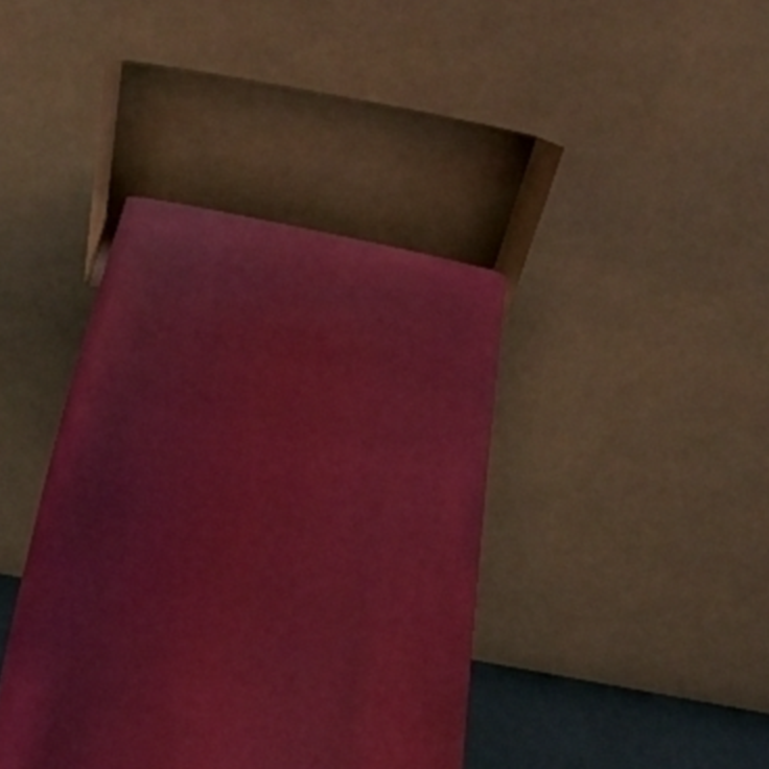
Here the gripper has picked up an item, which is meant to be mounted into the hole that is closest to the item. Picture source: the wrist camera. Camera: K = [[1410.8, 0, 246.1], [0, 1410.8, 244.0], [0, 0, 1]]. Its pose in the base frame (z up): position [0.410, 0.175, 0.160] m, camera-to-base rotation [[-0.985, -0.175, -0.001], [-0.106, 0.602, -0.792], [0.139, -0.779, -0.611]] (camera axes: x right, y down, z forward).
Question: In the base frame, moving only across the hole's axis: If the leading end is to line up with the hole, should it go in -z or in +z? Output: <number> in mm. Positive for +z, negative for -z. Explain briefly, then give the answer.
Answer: Move right ≈ 0.1 mm, along [-1.00, 0.00, 0.07]
Move away from the camera ≈ -8.7 mm, along [-0.07, 0.00, -1.00]
z: 0.1 × 0.07 + -8.7 × -1.0 = 8.7 mm
Final answer: 8.7

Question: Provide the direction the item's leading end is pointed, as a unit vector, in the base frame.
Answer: [-0.01, -1.00, 0.07]

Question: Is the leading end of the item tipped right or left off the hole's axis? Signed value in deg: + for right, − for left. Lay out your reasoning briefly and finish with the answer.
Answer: Leading end at [298, 309]
30 mm back along its center line: [258, 596]
If it were straight, that would be at [265, 579]
The difference has a component of 5.5 px left
At about 14.04 px/mm, that's 5.5 / 14.04 = 0.4 mm
Its back end leans asin(0.4 / 30) = 1° that way, so its leading end points right
Final answer: 1

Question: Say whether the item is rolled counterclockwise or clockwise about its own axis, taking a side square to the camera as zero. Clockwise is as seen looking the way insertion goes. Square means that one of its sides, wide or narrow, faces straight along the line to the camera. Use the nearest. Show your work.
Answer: Across its leading end, its midline runs from [117, 273] to [479, 345]
Square to the camera, that would run from [116, 283] to [482, 335]
So it's rolled about 5° clockwise
Final answer: Clockwise

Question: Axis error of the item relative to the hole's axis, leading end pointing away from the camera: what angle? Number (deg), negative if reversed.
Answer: -4

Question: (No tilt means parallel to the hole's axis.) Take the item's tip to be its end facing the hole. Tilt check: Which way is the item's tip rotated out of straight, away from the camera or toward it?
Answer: The tip is rotated 4° toward the camera.

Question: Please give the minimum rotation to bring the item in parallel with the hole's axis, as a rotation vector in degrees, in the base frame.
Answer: [4, 0, 0]

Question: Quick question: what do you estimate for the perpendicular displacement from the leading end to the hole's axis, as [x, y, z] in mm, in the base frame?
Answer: [0.5, 0.0, 8.6]

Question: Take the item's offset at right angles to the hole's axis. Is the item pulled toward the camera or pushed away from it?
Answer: pushed

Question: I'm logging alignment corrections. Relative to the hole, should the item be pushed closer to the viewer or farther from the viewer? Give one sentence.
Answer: It should be pushed closer to the viewer.

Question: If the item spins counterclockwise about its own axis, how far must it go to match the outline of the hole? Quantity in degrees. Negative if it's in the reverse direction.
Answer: 1

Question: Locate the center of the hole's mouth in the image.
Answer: [311, 215]

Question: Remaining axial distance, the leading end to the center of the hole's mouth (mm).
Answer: 2.2 mm

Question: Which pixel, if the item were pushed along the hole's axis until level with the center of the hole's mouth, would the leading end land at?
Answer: [300, 293]
